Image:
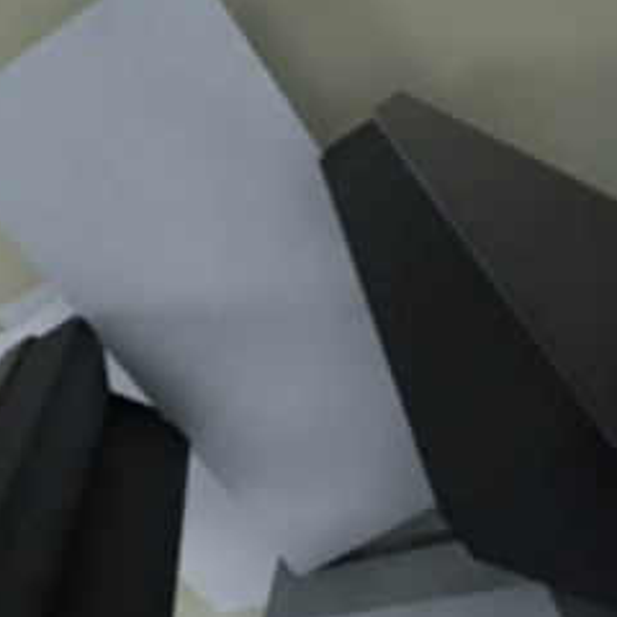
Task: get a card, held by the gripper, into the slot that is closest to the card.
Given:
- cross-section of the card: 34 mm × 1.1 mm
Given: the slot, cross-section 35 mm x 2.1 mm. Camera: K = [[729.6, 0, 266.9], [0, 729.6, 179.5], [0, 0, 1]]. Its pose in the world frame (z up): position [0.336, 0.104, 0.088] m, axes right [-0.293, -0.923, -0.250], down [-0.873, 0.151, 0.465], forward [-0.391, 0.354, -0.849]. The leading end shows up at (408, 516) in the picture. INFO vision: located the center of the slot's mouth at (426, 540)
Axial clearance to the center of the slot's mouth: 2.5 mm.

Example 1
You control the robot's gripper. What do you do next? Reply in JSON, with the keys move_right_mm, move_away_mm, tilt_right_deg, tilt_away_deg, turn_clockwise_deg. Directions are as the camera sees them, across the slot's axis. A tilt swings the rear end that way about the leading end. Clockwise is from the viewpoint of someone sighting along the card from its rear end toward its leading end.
{"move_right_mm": -0.1, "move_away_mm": -2.5, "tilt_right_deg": -1, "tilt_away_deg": 1, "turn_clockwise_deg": 19}
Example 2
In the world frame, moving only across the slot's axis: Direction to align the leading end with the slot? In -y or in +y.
-y
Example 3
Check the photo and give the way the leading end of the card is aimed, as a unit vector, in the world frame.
[-0.96, -0.30, 0.00]
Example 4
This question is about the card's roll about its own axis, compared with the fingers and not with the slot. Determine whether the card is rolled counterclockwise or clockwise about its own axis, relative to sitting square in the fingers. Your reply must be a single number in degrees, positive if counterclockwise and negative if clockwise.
-1
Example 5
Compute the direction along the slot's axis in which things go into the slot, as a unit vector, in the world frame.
[-0.95, -0.31, 0.00]
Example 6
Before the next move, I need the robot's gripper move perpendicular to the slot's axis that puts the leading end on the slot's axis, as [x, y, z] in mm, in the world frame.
[0.4, -1.3, 2.1]
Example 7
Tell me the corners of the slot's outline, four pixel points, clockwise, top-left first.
(316, 557), (557, 505), (559, 520), (313, 570)
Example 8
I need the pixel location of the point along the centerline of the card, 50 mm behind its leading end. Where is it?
(184, 220)
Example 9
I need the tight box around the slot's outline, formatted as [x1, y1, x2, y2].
[313, 505, 559, 570]
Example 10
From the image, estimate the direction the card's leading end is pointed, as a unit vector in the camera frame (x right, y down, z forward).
[0.55, 0.79, 0.27]
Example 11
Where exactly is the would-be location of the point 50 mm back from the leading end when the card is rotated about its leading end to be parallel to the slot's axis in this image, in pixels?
(180, 222)
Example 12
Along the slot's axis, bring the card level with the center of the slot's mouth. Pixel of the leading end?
(417, 528)
